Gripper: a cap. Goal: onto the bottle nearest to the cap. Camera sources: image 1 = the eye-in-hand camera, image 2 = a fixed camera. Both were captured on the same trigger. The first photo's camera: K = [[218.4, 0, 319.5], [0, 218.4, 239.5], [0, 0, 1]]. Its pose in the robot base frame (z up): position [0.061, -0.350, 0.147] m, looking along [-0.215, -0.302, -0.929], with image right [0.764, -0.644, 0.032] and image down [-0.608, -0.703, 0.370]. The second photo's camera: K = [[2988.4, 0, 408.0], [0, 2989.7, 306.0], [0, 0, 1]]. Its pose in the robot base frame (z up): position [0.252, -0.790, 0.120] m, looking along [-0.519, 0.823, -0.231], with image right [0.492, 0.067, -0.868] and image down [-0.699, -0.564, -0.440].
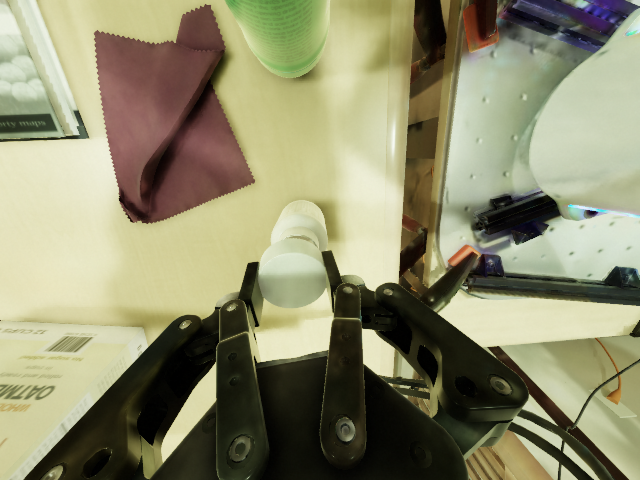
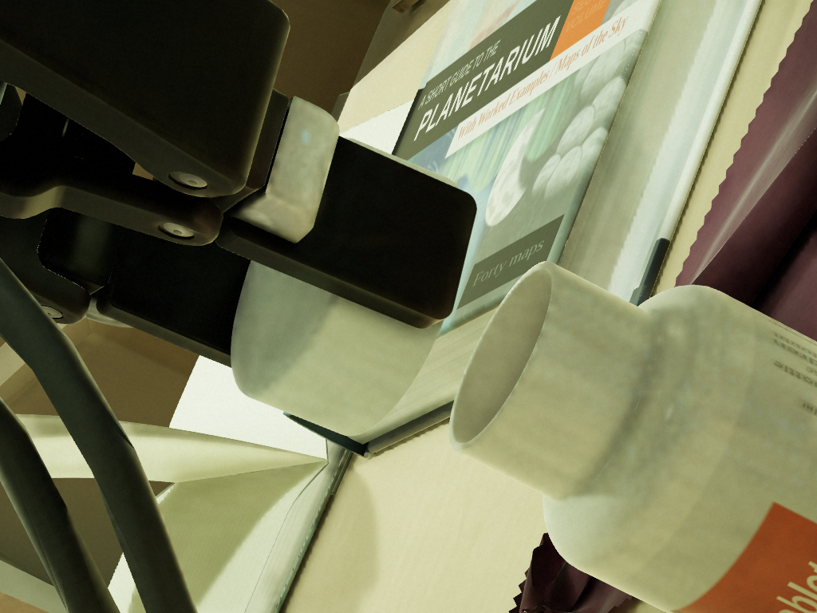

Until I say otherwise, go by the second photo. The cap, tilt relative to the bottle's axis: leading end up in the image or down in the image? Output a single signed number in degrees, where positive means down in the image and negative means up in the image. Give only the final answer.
-4

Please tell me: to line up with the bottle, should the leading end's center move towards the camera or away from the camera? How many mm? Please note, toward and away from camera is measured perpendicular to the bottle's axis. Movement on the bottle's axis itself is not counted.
towards, 2 mm

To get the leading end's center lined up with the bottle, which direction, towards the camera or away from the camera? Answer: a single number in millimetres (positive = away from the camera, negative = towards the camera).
-2

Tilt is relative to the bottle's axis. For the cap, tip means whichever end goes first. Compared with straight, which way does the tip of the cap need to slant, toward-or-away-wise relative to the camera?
Toward the camera

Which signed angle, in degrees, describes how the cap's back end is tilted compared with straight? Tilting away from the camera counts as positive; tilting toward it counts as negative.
-8°

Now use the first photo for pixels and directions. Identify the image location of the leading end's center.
(292, 266)

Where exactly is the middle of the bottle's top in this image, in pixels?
(297, 254)

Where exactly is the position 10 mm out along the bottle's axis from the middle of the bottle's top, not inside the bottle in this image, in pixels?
(296, 260)

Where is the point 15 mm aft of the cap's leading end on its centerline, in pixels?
(293, 279)

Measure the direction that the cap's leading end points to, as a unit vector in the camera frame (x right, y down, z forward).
[-0.14, -0.47, 0.87]

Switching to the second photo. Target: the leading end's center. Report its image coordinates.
(395, 306)

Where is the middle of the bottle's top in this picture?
(500, 355)

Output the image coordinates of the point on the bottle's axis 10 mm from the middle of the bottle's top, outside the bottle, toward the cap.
(447, 327)

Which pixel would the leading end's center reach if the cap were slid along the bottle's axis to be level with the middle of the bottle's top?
(496, 357)

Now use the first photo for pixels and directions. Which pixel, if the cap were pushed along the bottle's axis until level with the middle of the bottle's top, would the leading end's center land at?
(294, 254)

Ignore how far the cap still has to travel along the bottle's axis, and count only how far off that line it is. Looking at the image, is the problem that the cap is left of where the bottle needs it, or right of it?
It's left of it.

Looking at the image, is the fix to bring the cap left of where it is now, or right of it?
The fix is to bring it right.
